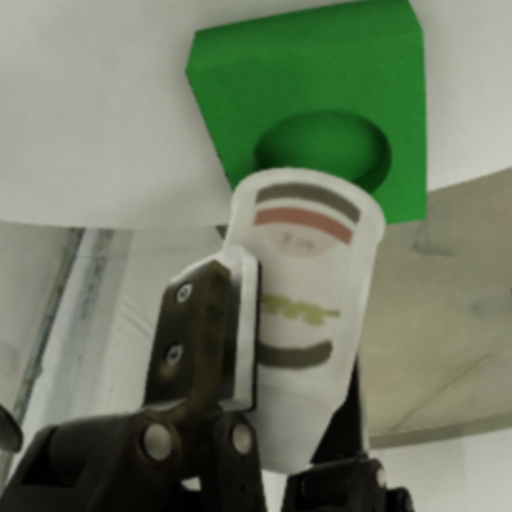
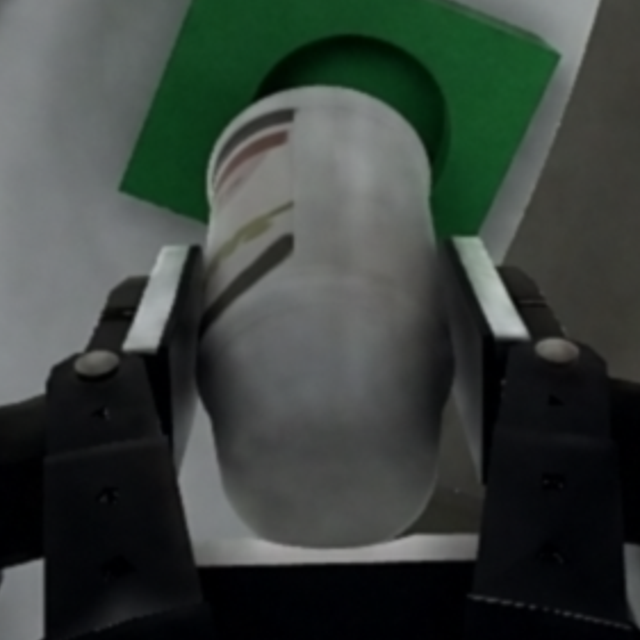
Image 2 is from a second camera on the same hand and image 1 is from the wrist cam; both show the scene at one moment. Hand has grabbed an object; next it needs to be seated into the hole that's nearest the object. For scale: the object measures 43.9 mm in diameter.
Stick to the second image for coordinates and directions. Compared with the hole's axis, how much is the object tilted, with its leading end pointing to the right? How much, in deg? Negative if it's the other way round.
0
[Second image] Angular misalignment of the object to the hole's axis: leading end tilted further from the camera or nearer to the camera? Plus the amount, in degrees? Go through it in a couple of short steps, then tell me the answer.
If it were straight, the object would be seen about 20° from end-on
It's seen about 36° from end-on
Its back end leans 36 - 20 = 16° further from the camera, so its leading end points nearer to the camera
Final answer: 16° nearer
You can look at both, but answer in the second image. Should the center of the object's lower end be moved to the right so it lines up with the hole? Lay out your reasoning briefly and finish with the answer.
Leading end at (318, 179), hole at (348, 135)
Gap along the axis ≈ 24.1 mm
Pushed straight in, it lands at (318, 142)
Its miss has a component of 30.4 px to the left
Scale that way ≈ 4.45 px/mm
Offset = 30.4 / 4.45 = 6.8 mm
Final answer: yes
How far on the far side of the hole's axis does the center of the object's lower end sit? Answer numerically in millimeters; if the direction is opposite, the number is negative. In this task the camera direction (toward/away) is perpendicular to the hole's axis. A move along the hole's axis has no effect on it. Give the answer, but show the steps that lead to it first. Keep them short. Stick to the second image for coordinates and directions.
The second image: leading end at (318, 179), hole at (348, 135)
The first image: leading end at (308, 212), hole at (321, 164)
Let g be the gap along the axis, d the offset away from the second image's camera, and s the offset to the right in the second image
s ≈ -6.8 mm
In the second image it looks 8.0 mm out along the axis: 0.3 g + 0.95 d + 0.05 s = 8.0
In the first image it looks 13.3 mm out along the axis: 0.7 g + 0.37 d + 0.61 s = 13.3
Solving: g = 24.3 mm, d = 1.1 mm
Final answer: +1.1
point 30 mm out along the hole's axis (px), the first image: (326, 238)
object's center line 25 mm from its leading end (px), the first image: (289, 292)
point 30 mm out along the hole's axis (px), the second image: (354, 181)
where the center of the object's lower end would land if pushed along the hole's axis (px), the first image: (306, 154)
